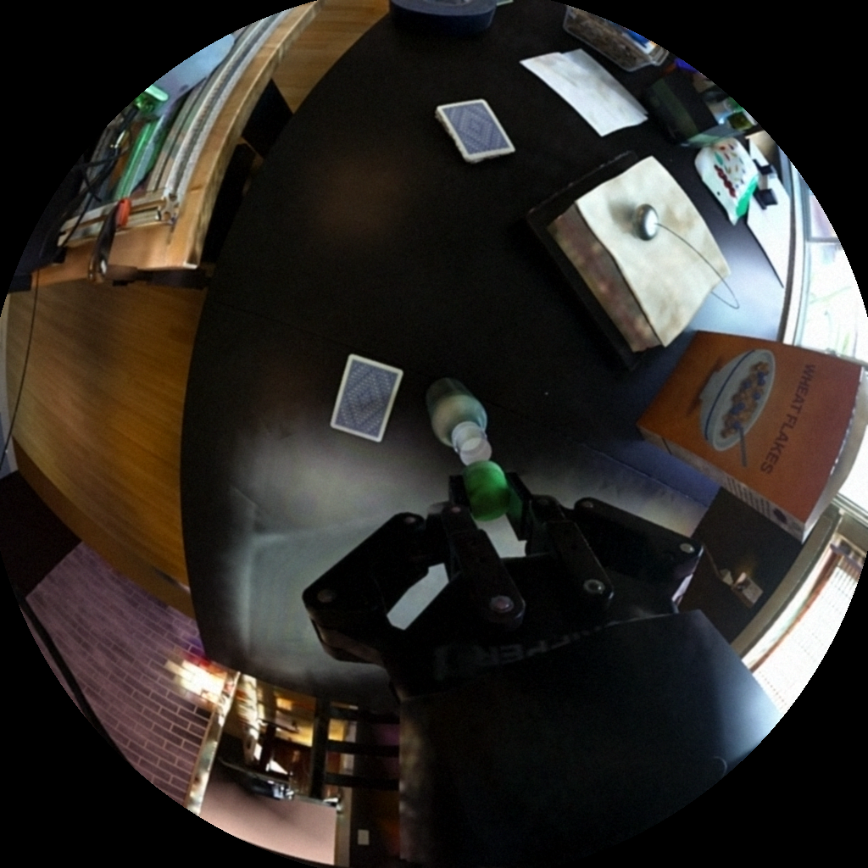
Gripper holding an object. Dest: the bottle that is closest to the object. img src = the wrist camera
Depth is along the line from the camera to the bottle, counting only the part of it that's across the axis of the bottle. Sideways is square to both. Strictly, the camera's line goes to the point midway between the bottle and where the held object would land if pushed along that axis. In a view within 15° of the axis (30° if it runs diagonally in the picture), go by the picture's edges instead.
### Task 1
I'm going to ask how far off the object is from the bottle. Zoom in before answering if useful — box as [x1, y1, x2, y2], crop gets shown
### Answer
[410, 410, 520, 520]
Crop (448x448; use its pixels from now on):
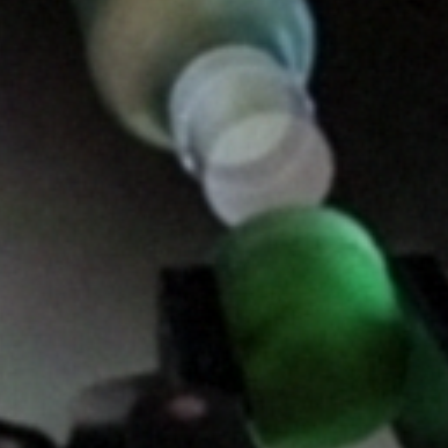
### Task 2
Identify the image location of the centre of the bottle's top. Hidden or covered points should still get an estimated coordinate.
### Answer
(268, 174)
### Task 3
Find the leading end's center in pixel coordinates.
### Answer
(289, 280)
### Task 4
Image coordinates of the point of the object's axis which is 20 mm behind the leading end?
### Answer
(316, 373)
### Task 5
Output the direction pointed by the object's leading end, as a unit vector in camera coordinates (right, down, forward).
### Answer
[-0.05, -0.46, 0.89]
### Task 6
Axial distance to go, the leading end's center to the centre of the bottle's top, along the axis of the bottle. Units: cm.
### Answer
3.03 cm
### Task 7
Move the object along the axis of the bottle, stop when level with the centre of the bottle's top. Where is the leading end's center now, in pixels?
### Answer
(248, 192)
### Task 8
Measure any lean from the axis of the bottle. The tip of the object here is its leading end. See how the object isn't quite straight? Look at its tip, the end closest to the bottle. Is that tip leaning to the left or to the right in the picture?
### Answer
Right
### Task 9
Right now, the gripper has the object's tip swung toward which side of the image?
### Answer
Right
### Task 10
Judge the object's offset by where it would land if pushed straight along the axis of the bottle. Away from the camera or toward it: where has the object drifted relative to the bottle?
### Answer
Away from it
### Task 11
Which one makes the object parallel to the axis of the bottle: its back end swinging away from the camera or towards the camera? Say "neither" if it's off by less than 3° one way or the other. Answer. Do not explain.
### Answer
towards
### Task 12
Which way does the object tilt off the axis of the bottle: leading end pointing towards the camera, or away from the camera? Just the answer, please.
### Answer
towards
